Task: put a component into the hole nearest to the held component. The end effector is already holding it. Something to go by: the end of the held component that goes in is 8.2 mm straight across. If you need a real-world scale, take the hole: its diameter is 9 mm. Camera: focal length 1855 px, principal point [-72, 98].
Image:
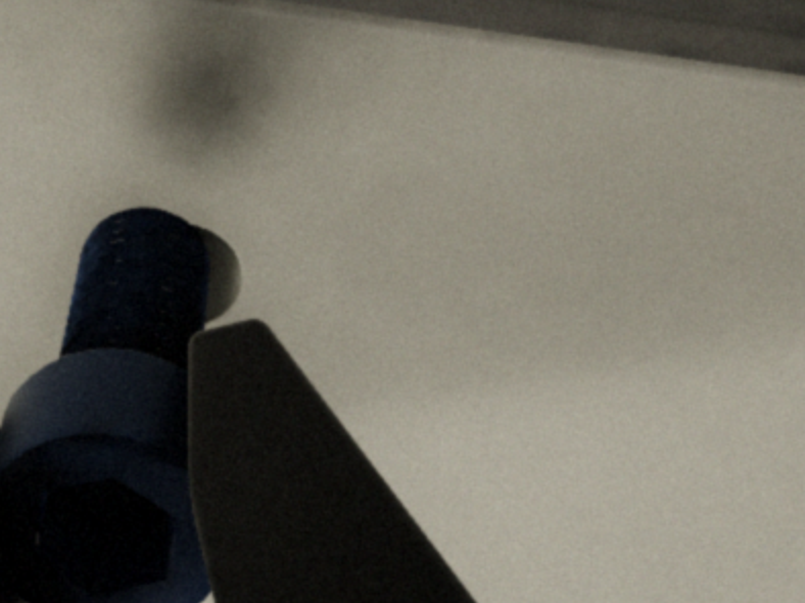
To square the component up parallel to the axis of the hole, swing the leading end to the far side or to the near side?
near side
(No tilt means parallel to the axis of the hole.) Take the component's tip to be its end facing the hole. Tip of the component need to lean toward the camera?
Yes
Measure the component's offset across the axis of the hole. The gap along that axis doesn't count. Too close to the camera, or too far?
Too close.
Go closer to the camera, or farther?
Farther.
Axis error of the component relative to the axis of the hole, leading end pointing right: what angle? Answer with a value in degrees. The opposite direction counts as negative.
2
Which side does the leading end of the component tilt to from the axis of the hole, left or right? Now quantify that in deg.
right, 2°
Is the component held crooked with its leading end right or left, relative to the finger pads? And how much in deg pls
right, 4°
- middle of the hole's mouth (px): [175, 276]
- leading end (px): [145, 258]
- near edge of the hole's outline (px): [180, 224]
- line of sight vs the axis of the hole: 38°
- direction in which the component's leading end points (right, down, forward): [0.18, -0.42, 0.89]
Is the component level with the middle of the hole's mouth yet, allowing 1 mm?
no
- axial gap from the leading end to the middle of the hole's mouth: 8 mm
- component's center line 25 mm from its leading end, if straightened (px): [119, 542]
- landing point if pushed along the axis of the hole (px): [152, 188]
